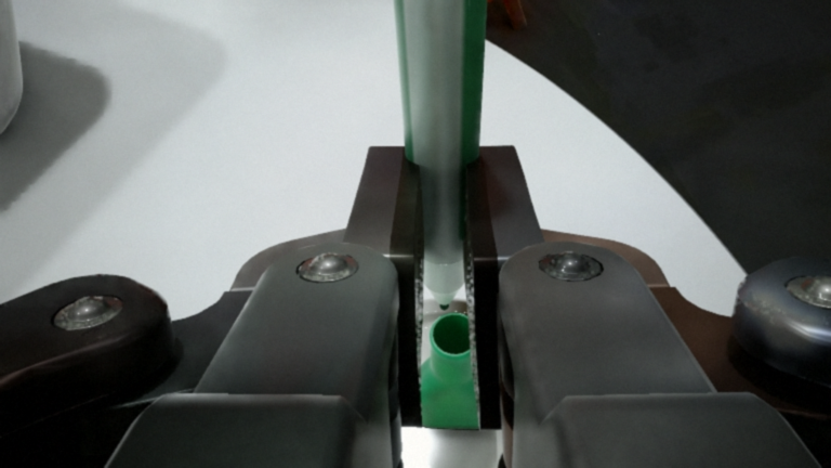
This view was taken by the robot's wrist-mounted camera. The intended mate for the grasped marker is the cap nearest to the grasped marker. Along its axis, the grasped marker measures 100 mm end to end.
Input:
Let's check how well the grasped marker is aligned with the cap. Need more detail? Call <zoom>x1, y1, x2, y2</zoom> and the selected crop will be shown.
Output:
<zoom>330, 210, 530, 410</zoom>
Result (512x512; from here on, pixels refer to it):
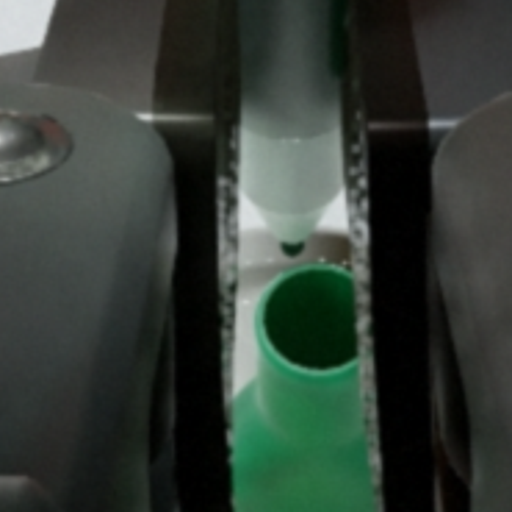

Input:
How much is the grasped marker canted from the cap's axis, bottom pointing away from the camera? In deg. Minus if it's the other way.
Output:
1

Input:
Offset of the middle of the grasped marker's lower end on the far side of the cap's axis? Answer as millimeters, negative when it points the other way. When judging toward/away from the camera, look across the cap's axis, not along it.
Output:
-2

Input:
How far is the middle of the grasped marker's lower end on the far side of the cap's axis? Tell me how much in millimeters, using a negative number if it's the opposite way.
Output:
-2
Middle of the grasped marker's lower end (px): x=292, y=258
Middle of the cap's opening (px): x=319, y=318
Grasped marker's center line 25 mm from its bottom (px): x=289, y=73
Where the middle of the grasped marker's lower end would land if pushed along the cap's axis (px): x=292, y=341
